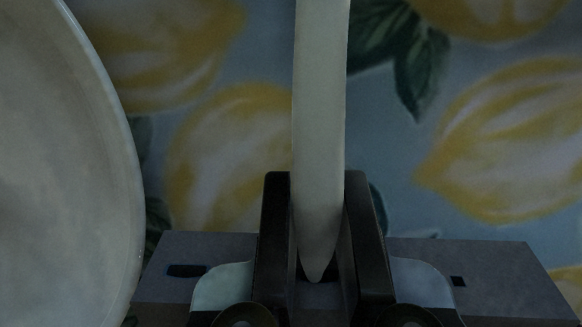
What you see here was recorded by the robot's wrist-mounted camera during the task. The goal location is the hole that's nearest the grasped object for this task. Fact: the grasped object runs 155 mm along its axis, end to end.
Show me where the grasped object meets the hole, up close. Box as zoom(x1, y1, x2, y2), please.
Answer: zoom(240, 190, 360, 310)
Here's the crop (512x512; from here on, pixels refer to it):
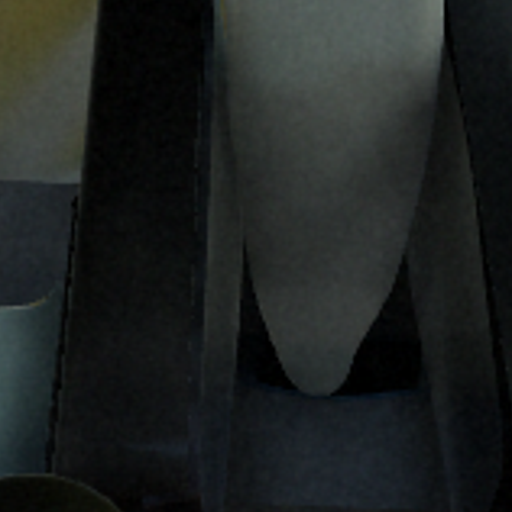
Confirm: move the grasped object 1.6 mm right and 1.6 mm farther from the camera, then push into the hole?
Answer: Yes. It's already straight, so go ahead.
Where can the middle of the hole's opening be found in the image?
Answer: [339, 366]
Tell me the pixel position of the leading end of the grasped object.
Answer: [315, 378]
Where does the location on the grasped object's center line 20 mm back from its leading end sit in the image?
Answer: [326, 166]
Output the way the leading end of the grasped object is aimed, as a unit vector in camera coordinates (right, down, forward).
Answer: [0.01, 0.83, 0.56]
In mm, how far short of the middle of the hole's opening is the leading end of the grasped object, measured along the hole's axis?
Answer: 0.8 mm
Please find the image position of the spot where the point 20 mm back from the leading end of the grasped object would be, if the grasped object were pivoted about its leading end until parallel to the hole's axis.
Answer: [326, 173]
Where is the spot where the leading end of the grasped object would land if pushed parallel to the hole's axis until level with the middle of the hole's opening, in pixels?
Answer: [315, 384]
